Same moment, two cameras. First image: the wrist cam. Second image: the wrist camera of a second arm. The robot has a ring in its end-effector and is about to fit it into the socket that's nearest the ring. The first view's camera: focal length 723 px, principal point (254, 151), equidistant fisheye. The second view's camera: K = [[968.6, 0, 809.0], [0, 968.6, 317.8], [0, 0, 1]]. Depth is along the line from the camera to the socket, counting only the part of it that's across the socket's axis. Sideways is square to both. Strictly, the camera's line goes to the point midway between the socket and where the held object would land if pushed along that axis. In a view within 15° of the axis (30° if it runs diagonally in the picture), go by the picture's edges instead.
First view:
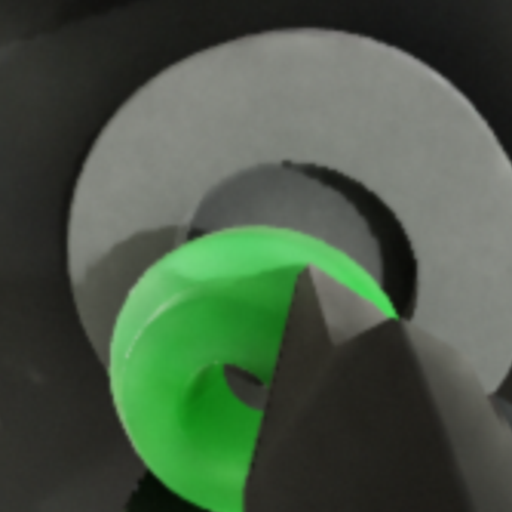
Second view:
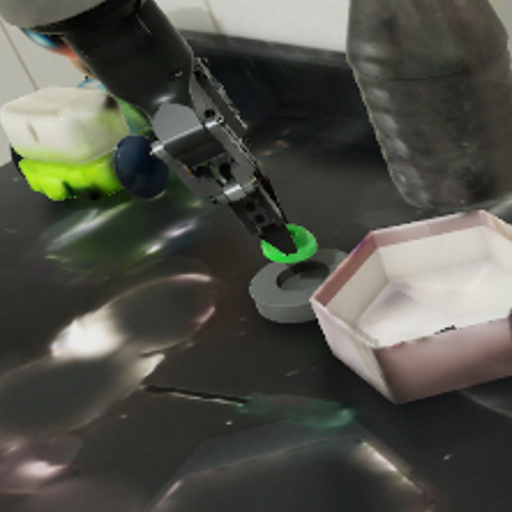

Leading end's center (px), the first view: (265, 371)
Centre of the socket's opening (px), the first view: (291, 284)
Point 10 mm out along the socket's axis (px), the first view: (280, 315)
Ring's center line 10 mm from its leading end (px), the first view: (235, 404)
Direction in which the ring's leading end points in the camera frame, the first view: [0.30, -0.05, 0.95]
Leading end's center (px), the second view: (290, 249)
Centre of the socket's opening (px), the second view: (302, 275)
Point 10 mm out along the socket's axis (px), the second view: (297, 264)
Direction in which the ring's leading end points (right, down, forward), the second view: [-0.19, 0.78, 0.59]
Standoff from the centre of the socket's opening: 22.7 mm
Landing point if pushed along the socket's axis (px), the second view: (301, 275)
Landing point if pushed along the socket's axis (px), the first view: (294, 290)
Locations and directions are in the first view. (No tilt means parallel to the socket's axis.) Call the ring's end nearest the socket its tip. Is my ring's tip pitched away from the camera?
Yes.
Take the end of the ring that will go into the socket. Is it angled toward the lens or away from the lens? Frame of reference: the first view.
Away from the lens
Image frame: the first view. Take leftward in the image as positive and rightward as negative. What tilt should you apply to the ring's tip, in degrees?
9°
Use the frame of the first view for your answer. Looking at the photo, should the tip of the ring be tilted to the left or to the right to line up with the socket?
To the left.
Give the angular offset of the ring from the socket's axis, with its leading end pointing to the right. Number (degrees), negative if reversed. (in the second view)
-11
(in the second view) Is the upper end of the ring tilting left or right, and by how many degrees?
Right, 11 degrees
